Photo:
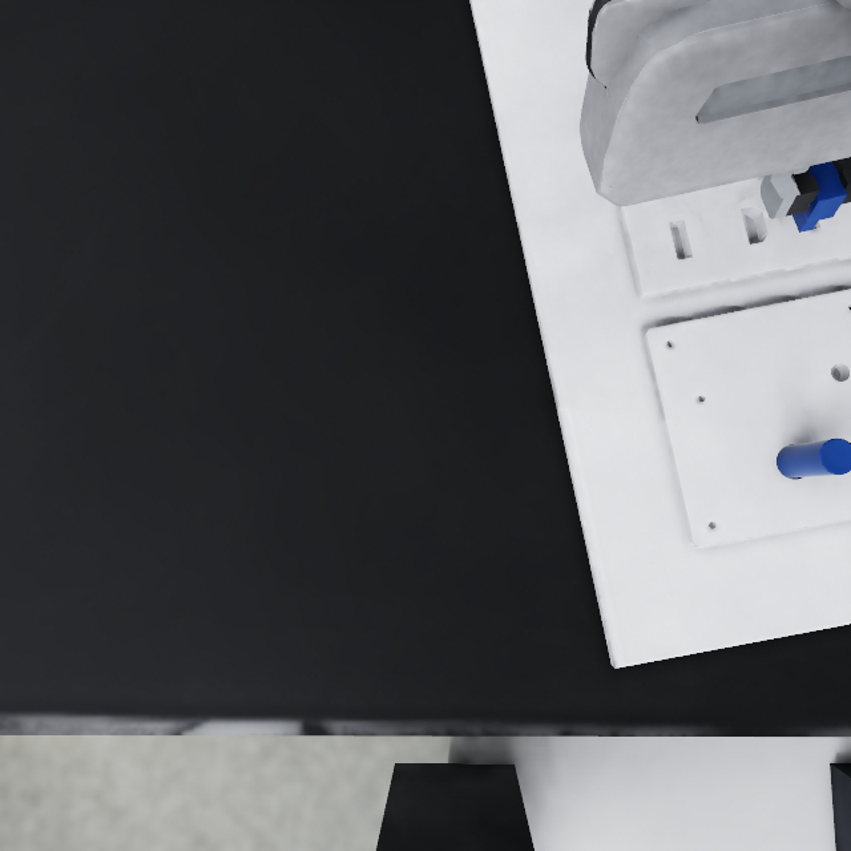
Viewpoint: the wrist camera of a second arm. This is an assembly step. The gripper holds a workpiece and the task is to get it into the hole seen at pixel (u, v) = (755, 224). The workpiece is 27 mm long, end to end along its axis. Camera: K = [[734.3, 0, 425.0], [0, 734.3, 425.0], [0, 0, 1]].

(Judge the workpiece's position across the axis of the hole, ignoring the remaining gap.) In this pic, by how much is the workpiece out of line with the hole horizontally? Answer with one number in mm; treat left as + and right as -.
-6 mm

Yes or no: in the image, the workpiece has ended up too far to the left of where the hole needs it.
No

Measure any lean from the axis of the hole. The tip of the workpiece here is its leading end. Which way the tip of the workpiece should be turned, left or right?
It should be turned to the left.

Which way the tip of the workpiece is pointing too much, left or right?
It points too much to the right.

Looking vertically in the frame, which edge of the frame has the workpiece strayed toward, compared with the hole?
The bottom edge

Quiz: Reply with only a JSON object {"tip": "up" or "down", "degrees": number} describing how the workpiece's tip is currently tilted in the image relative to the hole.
{"tip": "down", "degrees": 13}

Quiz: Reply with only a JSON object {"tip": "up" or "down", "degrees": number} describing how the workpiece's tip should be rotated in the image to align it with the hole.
{"tip": "up", "degrees": 13}

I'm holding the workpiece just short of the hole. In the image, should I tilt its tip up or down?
Up
